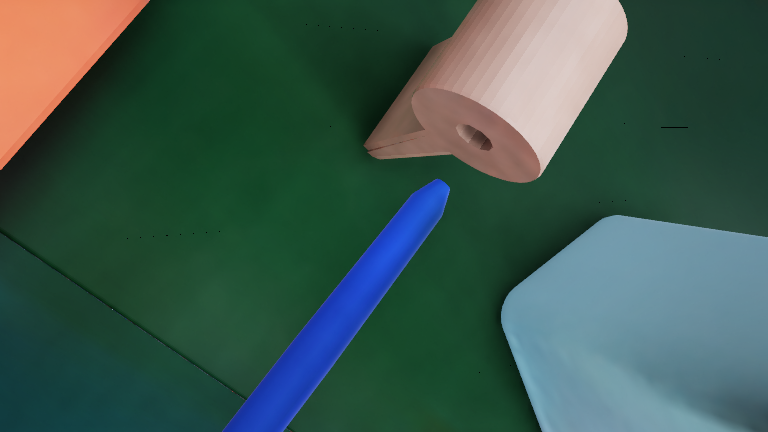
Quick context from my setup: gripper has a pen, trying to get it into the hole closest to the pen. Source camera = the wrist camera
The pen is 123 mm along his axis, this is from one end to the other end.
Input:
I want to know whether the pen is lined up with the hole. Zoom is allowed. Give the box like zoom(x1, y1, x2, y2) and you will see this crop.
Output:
zoom(300, 90, 540, 330)
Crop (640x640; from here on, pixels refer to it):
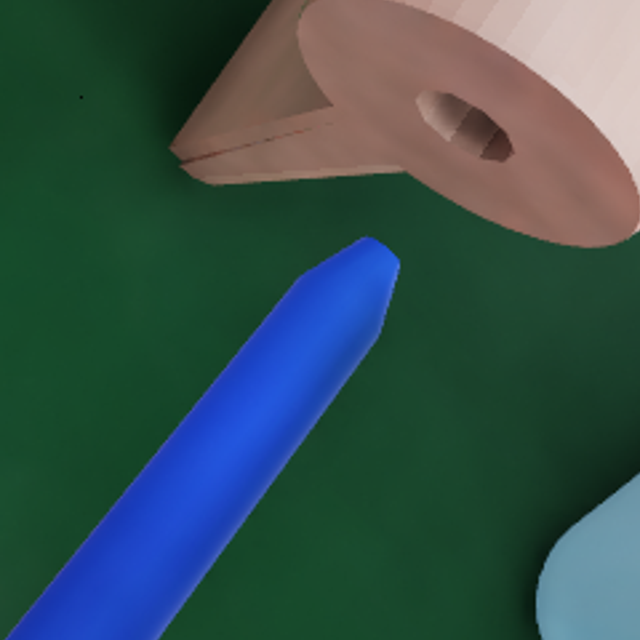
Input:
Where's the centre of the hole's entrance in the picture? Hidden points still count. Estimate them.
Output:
(464, 126)
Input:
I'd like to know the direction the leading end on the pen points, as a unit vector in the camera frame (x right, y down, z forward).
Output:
[0.60, -0.76, 0.26]
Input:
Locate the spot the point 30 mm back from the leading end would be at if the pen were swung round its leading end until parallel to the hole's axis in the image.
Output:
(129, 632)
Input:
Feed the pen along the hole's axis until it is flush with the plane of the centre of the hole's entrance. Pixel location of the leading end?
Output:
(458, 134)
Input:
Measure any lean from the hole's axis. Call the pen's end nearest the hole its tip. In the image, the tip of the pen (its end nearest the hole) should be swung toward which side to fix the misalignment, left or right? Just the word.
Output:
left
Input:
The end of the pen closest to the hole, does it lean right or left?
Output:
It leans right.
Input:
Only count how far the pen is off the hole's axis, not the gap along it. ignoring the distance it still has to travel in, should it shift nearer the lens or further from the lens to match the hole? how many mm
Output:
nearer the lens, 2 mm
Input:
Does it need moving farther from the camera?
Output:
No.
